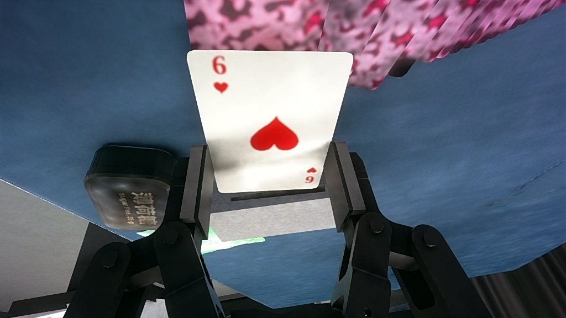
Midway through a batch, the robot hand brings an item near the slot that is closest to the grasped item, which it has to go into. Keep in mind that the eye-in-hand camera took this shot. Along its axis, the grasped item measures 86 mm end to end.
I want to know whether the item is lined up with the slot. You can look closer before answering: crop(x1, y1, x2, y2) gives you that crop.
crop(70, 18, 370, 318)
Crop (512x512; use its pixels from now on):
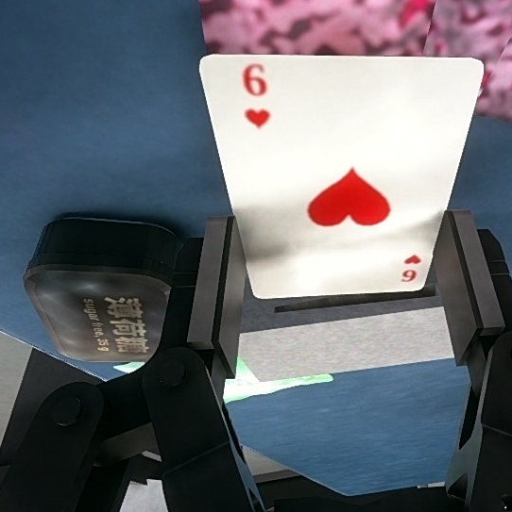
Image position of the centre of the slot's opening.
[354, 298]
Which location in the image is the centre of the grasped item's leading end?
[340, 294]
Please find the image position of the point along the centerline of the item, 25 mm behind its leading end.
[340, 249]
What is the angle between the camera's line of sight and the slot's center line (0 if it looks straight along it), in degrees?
30
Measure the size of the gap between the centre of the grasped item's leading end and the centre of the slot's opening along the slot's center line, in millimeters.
15.9
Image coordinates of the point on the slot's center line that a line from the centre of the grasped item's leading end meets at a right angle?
[349, 276]
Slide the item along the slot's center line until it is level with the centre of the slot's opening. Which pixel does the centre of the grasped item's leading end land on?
[346, 315]
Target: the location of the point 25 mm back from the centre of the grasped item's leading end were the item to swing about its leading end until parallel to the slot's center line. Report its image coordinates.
[327, 252]
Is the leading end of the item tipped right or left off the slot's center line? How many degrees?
9 deg left
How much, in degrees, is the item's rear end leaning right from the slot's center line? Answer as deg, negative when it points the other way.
9
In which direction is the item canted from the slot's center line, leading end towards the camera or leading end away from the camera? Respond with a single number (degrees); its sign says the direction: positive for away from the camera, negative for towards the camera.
-1
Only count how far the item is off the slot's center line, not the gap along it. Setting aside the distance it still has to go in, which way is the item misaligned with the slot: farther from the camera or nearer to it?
Nearer
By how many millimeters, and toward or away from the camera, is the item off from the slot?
5.9 mm toward the camera.
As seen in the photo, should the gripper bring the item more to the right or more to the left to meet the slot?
It should bring it more to the right.
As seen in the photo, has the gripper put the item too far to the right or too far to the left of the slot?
It has put it too far to the left.
